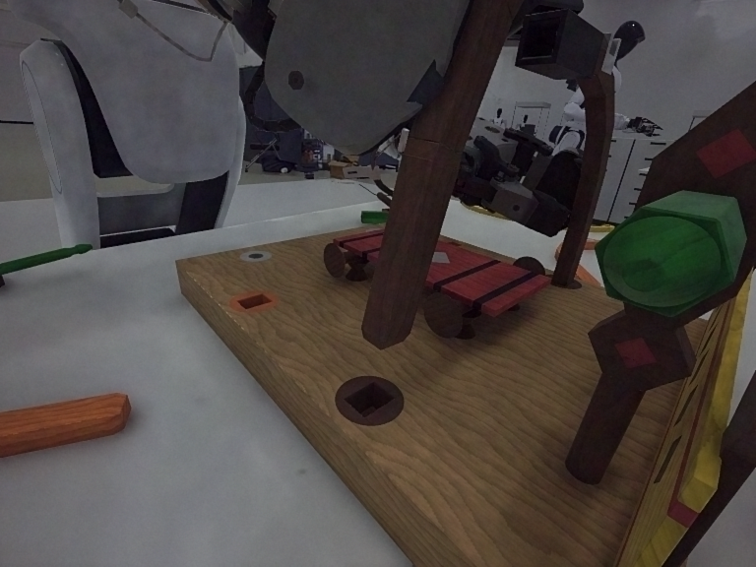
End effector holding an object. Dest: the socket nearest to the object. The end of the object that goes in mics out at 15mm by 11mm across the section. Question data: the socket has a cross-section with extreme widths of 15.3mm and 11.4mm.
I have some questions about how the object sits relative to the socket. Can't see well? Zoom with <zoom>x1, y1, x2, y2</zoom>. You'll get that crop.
<zoom>170, 160, 540, 530</zoom>
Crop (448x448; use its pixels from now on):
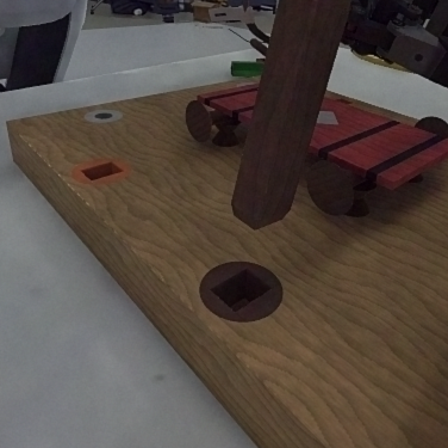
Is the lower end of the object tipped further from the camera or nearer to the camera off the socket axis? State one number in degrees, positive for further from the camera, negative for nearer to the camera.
-4
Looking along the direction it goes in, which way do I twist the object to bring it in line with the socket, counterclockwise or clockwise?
Twist it 4° clockwise.
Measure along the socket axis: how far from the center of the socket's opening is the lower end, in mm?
31.3 mm
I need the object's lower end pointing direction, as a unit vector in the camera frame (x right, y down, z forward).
[-0.22, 0.91, 0.35]
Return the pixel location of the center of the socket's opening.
[241, 289]
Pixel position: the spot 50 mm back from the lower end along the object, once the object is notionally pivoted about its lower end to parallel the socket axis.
[272, 46]
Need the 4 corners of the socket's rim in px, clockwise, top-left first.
[211, 289], [247, 269], [270, 288], [234, 311]
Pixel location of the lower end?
[258, 218]
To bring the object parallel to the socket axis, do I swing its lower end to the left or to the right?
right
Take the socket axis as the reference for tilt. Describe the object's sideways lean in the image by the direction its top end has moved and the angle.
Right, 9°
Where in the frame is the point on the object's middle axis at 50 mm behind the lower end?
[303, 49]
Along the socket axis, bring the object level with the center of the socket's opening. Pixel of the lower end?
[251, 298]
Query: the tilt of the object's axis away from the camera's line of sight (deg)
61°
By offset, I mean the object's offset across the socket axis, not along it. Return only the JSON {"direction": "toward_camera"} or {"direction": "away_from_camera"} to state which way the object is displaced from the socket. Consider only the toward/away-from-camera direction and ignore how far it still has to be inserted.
{"direction": "toward_camera"}
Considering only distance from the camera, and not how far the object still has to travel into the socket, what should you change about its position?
Move it farther from the camera
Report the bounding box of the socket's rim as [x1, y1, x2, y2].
[211, 269, 270, 311]
